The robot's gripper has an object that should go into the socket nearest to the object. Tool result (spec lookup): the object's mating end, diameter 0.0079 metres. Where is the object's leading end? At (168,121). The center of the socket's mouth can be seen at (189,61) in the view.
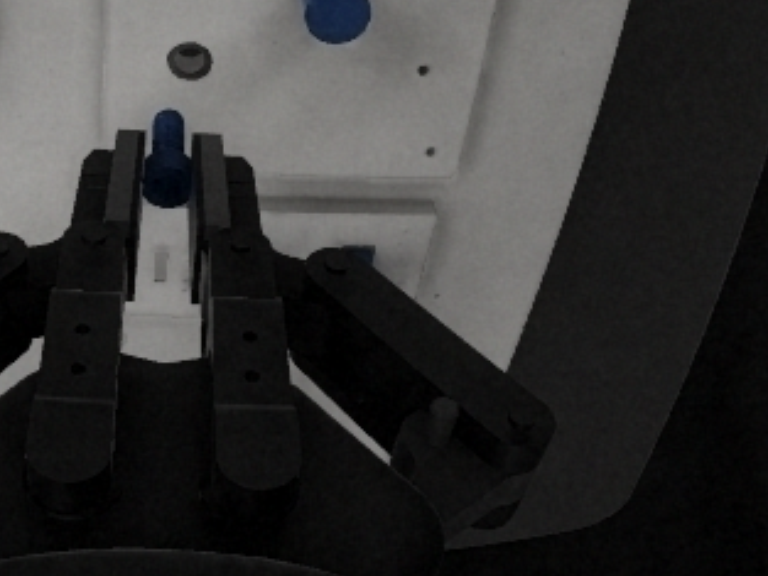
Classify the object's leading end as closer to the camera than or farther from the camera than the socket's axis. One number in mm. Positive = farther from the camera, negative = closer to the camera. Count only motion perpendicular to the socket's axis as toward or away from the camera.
-1.6
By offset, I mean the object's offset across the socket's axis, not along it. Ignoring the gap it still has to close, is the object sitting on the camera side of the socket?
Yes
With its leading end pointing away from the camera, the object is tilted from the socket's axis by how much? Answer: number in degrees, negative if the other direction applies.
0
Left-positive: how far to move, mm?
-5.1 mm
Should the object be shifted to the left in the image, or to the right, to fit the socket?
It should be shifted to the right.
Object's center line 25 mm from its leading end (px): (167,181)
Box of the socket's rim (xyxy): [174, 48, 205, 74]
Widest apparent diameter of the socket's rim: 31 px
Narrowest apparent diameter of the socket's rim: 26 px
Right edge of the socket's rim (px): (205,61)
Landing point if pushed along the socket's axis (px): (172,56)
